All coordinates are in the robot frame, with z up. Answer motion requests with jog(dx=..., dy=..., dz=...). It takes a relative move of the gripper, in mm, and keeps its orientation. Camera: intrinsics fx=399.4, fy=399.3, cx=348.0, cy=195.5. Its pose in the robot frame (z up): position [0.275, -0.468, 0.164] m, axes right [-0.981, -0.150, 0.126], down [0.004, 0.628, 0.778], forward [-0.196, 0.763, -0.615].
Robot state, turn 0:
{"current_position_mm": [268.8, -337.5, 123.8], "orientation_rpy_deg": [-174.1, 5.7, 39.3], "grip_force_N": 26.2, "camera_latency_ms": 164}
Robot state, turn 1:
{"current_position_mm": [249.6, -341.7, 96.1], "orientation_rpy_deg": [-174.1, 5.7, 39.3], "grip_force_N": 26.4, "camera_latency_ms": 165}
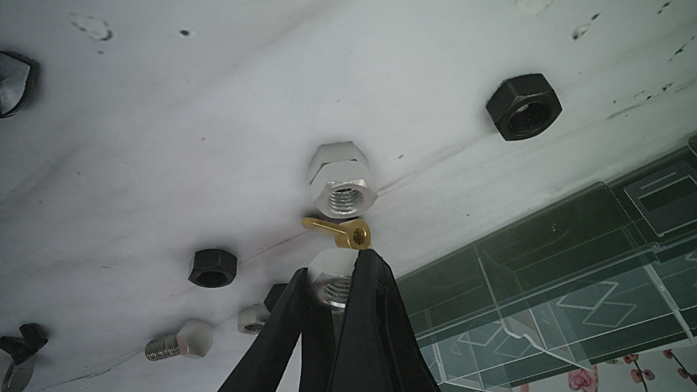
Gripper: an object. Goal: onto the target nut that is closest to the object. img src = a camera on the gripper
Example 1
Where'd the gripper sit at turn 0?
[268.8, -337.5, 123.8]
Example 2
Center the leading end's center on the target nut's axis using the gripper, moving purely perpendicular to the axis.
jog(dx=-3.5, dy=-4.2, dz=0.0)
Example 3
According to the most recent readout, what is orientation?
[-174.1, 5.7, 39.3]
